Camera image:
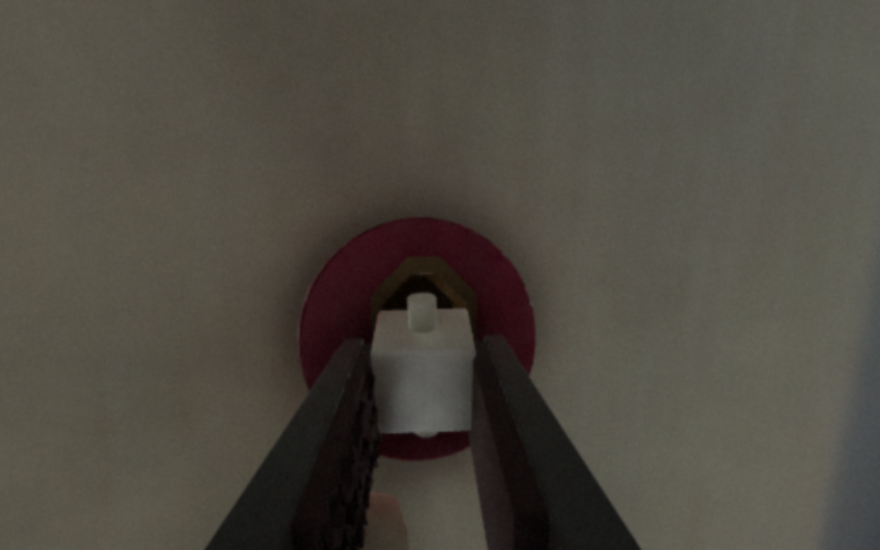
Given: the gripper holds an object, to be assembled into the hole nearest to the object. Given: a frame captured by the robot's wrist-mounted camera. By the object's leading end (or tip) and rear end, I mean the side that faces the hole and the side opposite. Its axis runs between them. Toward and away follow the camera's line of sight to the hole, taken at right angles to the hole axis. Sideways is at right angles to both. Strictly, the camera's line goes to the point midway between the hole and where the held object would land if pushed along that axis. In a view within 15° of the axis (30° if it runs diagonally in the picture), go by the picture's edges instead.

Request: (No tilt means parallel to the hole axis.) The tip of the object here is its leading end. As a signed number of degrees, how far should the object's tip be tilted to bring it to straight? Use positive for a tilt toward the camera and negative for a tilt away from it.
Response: +5°
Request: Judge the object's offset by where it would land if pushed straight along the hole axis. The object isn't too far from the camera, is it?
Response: No, it isn't.
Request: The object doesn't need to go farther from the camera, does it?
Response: Yes, it does.
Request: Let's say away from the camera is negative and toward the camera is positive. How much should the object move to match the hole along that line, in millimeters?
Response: -2.1 mm
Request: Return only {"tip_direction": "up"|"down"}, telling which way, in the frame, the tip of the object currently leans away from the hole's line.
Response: {"tip_direction": "up"}
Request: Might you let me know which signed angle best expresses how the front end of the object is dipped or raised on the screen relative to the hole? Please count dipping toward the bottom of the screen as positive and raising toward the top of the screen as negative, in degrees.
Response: -25°
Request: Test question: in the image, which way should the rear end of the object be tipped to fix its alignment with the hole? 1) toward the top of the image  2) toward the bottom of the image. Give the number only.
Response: 1
